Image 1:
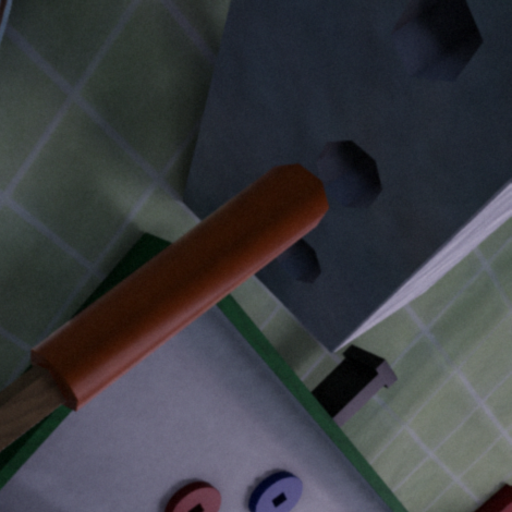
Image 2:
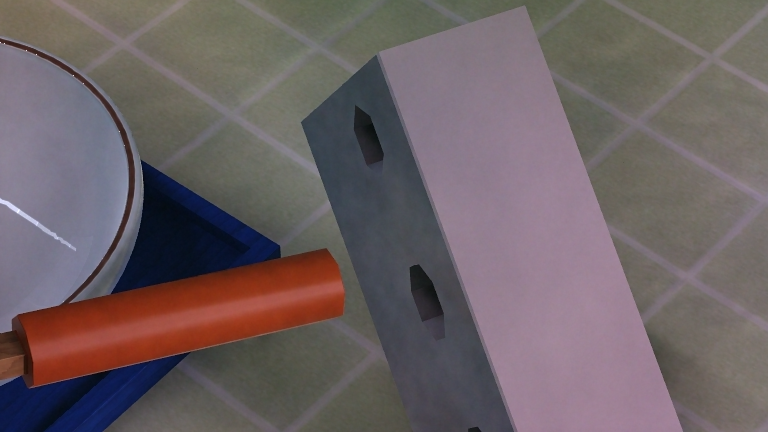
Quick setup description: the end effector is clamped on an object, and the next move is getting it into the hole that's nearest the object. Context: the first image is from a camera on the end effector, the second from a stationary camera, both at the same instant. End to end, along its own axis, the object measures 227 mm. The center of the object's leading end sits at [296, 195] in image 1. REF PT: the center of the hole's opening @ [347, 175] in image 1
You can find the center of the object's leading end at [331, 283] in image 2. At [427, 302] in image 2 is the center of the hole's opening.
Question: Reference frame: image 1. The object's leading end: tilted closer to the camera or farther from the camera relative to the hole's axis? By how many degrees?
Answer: 8° farther
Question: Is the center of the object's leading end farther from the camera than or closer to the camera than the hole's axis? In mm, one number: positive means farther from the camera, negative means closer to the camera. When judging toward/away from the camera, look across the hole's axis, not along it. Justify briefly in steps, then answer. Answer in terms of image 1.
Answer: Image 1: leading end at [296, 195], hole at [347, 175]
Image 2: leading end at [331, 283], hole at [427, 302]
Let g be the gap along the axis, d the offset away from image 1's camera, and s the offset downward in image 1
s ≈ -2.9 mm
In image 1 it looks 10.0 mm out along the axis: 0.81 g + 0.59 d + 0.01 s = 10.0
In image 2 it looks -11.6 mm across the axis (down is positive): 0.95 d + 0.3 s = -11.6
Solving: g = 20.6 mm, d = -11.3 mm
=> -11.3
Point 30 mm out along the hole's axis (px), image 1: [248, 242]
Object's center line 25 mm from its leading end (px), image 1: [217, 256]
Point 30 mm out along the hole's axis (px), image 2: [310, 344]
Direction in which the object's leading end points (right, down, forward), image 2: [0.91, -0.19, 0.37]
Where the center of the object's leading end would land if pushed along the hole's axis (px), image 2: [411, 255]
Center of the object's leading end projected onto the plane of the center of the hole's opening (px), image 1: [370, 145]
